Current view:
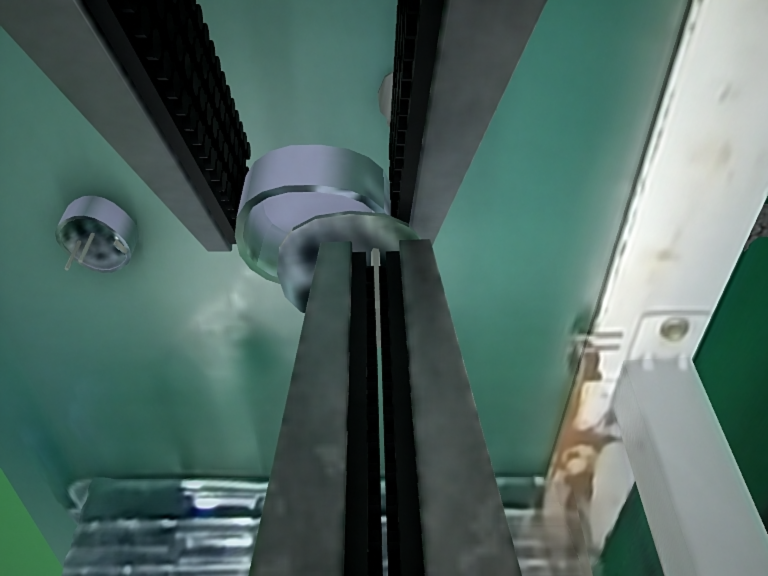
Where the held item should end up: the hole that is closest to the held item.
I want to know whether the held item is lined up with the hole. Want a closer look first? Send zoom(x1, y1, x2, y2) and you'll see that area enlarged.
zoom(150, 10, 510, 370)
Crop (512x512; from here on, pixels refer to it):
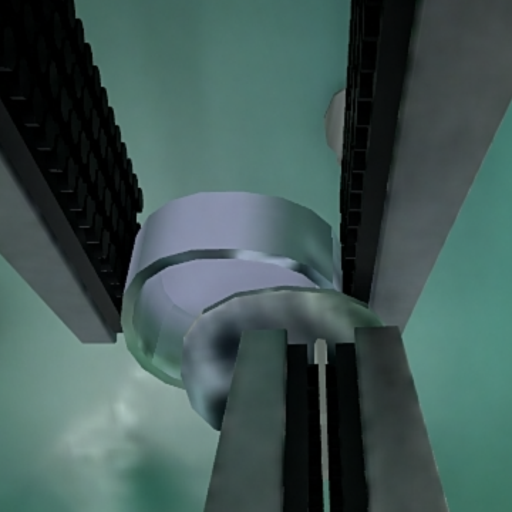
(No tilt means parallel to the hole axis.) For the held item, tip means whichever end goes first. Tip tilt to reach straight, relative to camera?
10.6° toward the camera.
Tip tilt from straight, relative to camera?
10.6° away from the camera.
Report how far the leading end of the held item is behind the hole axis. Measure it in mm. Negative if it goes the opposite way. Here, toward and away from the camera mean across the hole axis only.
-2.3
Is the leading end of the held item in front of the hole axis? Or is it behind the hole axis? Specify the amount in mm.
2.3 mm in front
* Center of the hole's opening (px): [235, 326]
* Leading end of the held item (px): [288, 366]
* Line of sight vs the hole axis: 39.3°
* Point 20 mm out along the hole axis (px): [223, 446]
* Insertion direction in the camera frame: [-0.01, -0.68, 0.73]
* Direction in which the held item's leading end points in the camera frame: [-0.02, -0.53, 0.84]
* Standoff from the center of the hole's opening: 9.1 mm
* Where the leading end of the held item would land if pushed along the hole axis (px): [290, 315]
